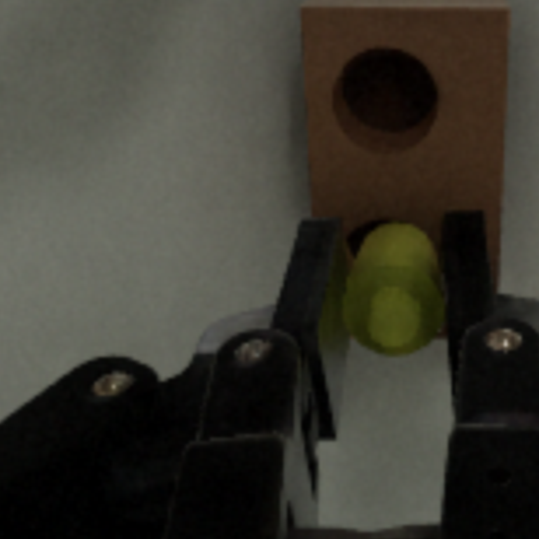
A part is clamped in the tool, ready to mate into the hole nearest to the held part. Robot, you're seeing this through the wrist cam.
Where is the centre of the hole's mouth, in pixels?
[388, 265]
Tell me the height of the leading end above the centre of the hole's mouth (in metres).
0.003
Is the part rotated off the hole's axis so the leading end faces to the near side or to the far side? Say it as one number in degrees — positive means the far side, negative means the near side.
-0.8
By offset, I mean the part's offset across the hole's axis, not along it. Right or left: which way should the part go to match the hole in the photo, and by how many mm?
Left, 2 mm
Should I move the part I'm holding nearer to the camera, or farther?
I should move it farther.
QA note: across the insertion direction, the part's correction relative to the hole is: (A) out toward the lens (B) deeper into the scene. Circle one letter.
B
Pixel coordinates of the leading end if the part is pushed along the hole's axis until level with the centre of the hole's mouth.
[398, 253]
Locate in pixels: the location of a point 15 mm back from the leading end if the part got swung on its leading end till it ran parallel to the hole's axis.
[394, 289]
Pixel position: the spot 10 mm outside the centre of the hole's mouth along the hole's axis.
[385, 285]
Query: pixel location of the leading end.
[397, 258]
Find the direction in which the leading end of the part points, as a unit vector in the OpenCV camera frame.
[-0.01, -0.44, 0.90]
